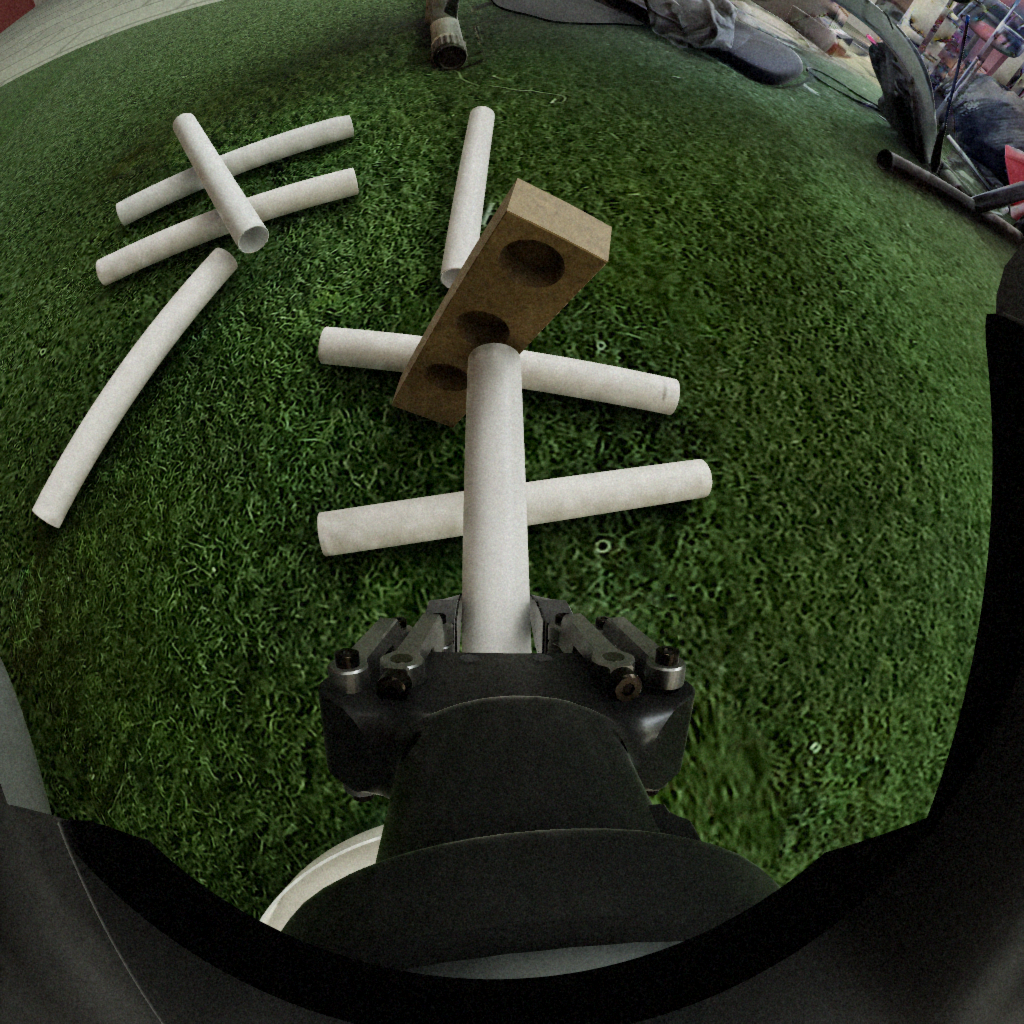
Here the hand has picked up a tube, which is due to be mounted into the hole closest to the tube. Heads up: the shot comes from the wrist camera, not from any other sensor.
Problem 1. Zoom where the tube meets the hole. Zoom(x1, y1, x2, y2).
zoom(380, 260, 640, 520)
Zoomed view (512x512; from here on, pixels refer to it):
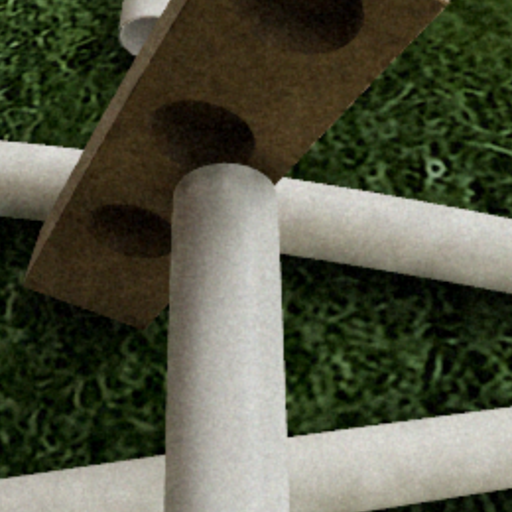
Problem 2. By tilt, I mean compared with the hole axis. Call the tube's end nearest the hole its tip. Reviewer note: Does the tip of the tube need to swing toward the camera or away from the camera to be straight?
The tip needs to swing 8° toward the camera.
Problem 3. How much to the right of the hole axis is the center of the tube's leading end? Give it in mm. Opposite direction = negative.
+10.9
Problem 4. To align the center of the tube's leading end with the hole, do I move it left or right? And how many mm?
left, 10.9 mm
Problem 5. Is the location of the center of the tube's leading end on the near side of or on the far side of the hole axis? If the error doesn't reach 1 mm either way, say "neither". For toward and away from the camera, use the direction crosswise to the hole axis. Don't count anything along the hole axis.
far side
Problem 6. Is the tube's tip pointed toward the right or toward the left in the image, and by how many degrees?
Toward the left, 10°
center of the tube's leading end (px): [225, 197]
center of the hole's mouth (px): [200, 136]
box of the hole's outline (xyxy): [146, 100, 255, 171]
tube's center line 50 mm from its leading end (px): [225, 342]
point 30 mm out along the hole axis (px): [176, 224]
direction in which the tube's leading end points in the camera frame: [-0.02, -0.90, 0.43]
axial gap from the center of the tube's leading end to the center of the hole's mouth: 5.9 mm
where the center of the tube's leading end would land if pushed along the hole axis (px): [229, 181]
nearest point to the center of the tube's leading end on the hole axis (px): [196, 153]
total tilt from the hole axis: 13°
